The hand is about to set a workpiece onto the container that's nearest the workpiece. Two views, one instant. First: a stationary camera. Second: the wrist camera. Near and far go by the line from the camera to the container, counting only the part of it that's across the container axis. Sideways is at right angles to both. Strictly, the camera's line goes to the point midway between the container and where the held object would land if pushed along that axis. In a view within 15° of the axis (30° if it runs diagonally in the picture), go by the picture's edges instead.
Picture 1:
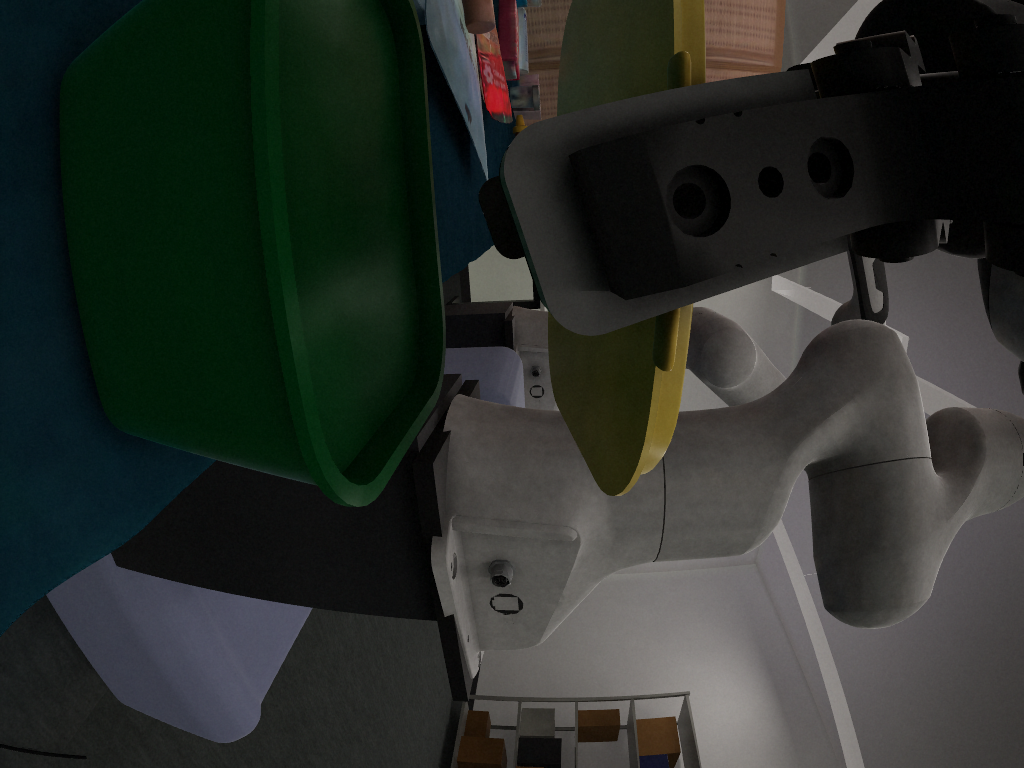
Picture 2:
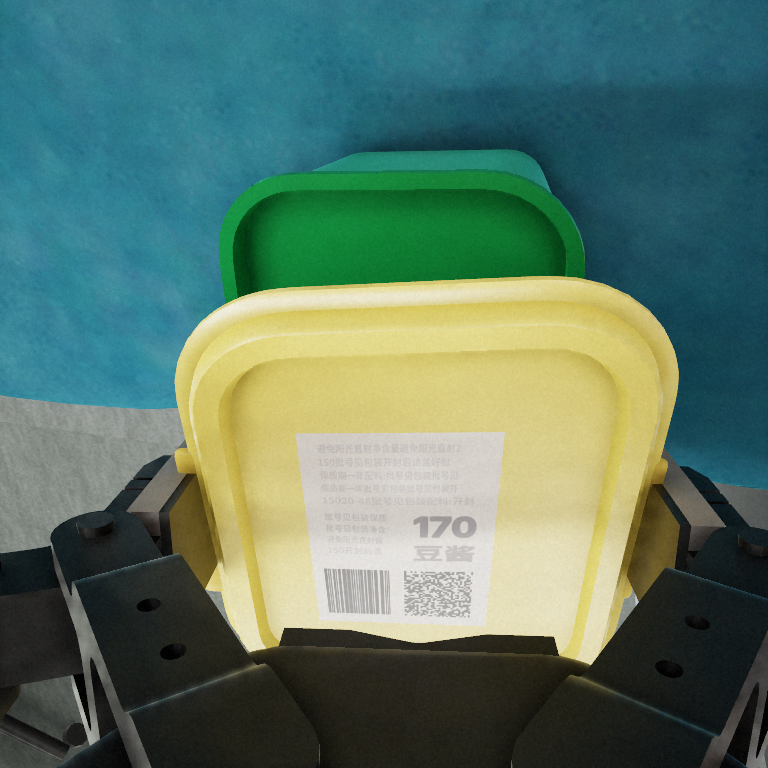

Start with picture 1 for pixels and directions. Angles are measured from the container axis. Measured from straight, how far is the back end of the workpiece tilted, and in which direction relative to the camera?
10°, away from the camera
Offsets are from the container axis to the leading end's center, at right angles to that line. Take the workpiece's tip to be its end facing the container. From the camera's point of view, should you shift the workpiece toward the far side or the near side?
The near side
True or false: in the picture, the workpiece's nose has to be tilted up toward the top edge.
False
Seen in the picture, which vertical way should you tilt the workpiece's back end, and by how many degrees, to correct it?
Up, 6°
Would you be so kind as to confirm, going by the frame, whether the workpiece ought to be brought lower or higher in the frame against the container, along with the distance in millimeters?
Higher, 3.7 mm
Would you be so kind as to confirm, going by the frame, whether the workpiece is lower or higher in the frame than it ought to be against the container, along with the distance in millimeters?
Lower, 3.7 mm
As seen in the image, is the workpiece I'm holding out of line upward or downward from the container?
downward
